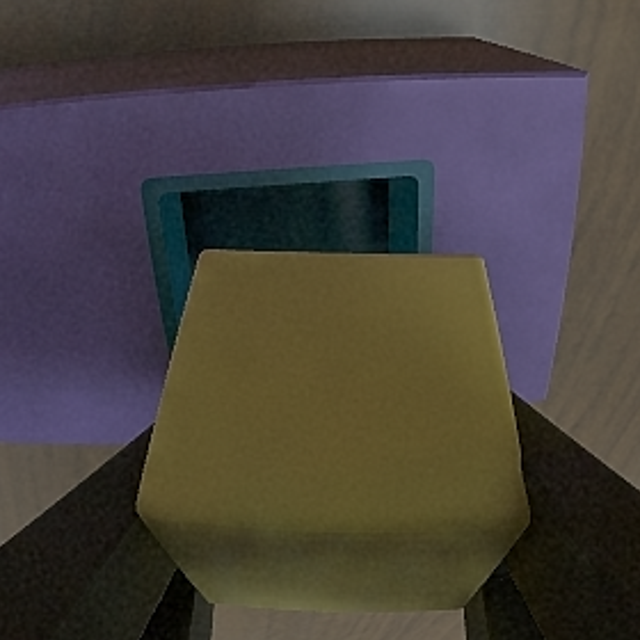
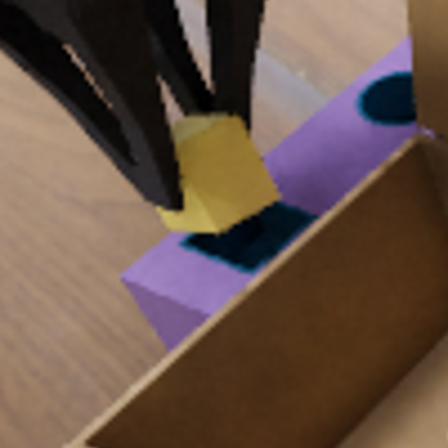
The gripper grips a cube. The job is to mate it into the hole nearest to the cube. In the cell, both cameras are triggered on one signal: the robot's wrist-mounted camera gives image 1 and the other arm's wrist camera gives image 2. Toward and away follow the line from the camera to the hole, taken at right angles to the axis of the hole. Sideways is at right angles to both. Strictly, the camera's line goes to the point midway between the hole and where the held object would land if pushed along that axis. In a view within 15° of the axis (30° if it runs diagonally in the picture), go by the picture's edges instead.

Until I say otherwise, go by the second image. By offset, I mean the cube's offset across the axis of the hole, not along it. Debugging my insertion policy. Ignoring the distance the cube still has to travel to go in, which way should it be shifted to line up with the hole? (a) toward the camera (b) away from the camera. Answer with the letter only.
b

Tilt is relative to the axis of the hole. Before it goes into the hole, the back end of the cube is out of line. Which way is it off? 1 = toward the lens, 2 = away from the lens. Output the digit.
2

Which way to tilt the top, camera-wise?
Toward the camera.

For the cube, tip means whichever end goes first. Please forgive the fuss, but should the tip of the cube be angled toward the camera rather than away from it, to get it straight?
No

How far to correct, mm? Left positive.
-3.6 mm

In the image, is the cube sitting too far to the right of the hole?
No

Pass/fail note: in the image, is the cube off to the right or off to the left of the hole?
Off to the left
